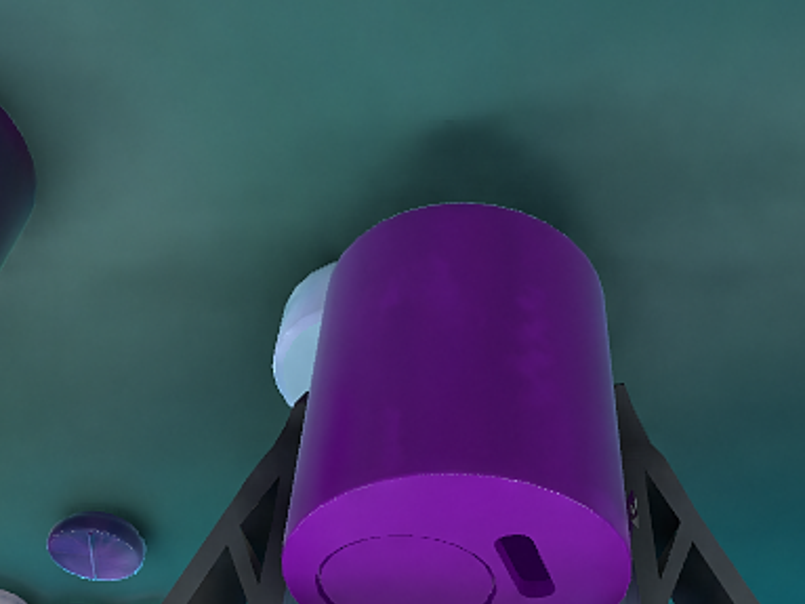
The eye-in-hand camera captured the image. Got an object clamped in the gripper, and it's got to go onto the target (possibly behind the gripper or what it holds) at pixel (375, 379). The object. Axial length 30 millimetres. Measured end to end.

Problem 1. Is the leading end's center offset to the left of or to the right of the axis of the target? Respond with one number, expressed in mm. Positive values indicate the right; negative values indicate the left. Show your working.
Leading end at (465, 309), target at (375, 379)
Gap along the axis ≈ 4.2 mm
Pushed straight on, it lands at (466, 281)
Its miss has a component of 81.7 px to the right
Scale that way ≈ 9.39 px/mm
Offset = 81.7 / 9.39 = 8.7 mm
=> 8.7
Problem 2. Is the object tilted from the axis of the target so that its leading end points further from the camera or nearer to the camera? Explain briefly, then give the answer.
If it were straight, the object would be seen about 43° from end-on
It's seen about 44° from end-on
Its tail end leans 44 - 43 = 1° further from the camera, so its leading end points nearer to the camera
=> nearer
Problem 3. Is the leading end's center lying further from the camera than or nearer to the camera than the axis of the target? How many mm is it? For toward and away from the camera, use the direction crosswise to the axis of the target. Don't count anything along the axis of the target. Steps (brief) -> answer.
Leading end at (465, 309), target at (375, 379)
Gap along the axis ≈ 4.2 mm
Pushed straight on, it lands at (466, 281)
Its miss has a component of 105.3 px nearer to the camera
Scale that way ≈ 6.76 px/mm
Offset = 105.3 / 6.76 = 15.6 mm
=> nearer, 15.6 mm
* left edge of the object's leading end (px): (326, 297)
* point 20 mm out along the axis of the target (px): (355, 528)
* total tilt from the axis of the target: 2°
